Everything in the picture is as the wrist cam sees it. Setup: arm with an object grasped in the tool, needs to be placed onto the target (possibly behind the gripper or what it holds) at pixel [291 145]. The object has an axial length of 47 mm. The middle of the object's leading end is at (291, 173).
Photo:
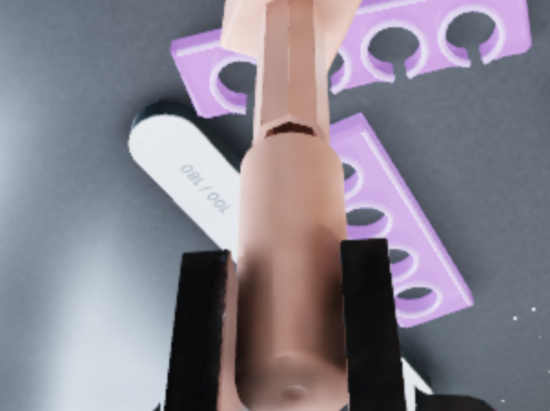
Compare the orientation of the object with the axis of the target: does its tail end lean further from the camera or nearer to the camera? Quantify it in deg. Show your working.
If it were straight, the object would be seen about 41° from end-on
It's seen about 39° from end-on
Its tail end leans 41 - 39 = 2° nearer to the camera, so its leading end points further from the camera
So: Nearer, 2°

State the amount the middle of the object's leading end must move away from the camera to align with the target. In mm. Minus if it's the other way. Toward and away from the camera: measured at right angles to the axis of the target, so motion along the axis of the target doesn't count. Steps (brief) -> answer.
Leading end at (291, 173), target at (291, 145)
Gap along the axis ≈ 4.8 mm
Pushed straight on, it lands at (291, 155)
Its miss has a component of 10.2 px further from the camera
Scale that way ≈ 4.33 px/mm
Offset = 10.2 / 4.33 = 2.4 mm
So: -2.4

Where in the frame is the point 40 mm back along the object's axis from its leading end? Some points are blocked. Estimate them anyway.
(294, 353)

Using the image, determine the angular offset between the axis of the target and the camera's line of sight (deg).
39°

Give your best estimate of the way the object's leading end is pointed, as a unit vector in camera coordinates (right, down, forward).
[-0.02, -0.71, 0.70]

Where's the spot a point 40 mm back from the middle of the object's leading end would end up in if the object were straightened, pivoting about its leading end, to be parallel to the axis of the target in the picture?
(291, 357)

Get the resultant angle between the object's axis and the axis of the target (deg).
2°
